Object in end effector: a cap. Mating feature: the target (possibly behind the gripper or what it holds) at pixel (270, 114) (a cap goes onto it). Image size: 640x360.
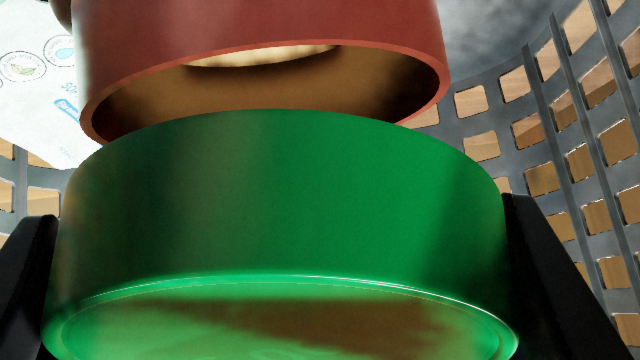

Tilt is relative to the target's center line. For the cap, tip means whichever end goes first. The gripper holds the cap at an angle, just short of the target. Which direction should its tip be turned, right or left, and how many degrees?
Left, 8 degrees
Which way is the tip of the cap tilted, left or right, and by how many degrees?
Right, 8 degrees
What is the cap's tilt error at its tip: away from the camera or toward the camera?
The tip is off by 18° away from the camera.
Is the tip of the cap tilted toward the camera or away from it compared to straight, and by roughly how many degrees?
Away from the camera, 18°
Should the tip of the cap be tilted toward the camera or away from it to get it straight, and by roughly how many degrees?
Toward the camera, 18°
